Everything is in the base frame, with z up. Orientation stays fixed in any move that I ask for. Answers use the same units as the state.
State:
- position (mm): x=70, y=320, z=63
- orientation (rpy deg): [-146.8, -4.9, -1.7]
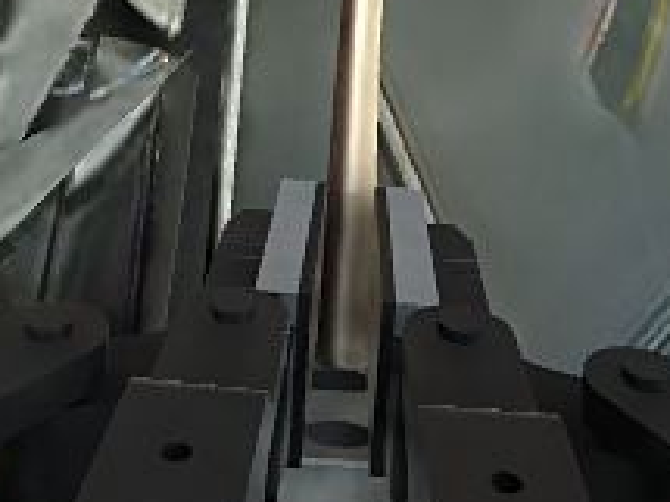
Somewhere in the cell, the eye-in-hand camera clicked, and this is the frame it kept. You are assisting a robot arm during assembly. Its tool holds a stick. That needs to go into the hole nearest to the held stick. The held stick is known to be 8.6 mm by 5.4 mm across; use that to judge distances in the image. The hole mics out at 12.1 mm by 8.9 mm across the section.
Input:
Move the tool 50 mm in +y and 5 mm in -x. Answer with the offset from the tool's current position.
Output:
x=-5, y=50, z=0
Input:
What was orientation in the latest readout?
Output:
[-146.8, -4.9, -1.7]
